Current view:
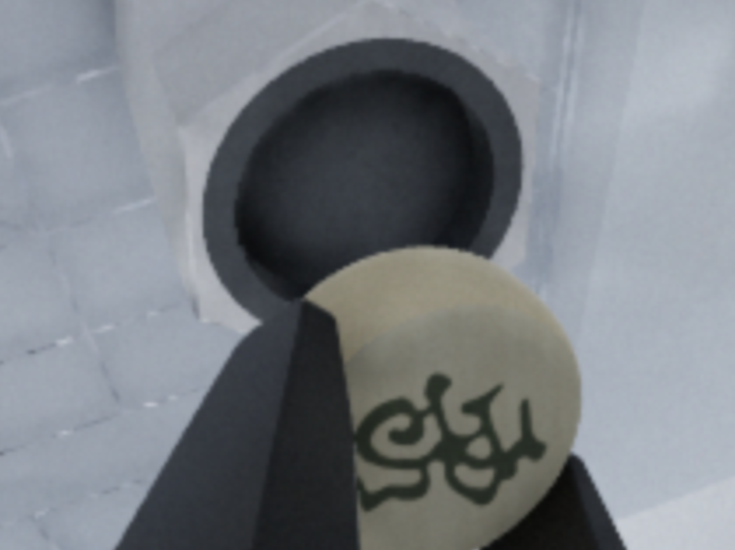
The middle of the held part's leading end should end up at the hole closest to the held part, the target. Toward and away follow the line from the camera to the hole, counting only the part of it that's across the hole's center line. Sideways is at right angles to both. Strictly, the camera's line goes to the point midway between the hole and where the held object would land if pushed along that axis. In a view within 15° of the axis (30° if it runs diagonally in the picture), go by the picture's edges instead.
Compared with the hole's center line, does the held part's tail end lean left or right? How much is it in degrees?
Right, 4 degrees
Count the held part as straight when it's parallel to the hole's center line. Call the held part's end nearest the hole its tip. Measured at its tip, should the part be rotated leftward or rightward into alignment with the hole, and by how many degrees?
Rightward, 4°
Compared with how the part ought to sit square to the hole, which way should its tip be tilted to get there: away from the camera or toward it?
Toward it
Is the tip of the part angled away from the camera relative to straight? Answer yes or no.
yes
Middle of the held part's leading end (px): [394, 383]
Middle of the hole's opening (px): [369, 199]
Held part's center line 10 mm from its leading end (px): [430, 431]
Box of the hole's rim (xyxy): [236, 71, 494, 315]
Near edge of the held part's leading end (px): [319, 275]
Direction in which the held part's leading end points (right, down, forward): [-0.43, -0.49, 0.76]
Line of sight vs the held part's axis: 40 degrees
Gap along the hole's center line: 36.1 mm
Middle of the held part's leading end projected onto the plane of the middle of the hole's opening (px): [306, 232]
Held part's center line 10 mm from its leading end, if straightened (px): [426, 437]
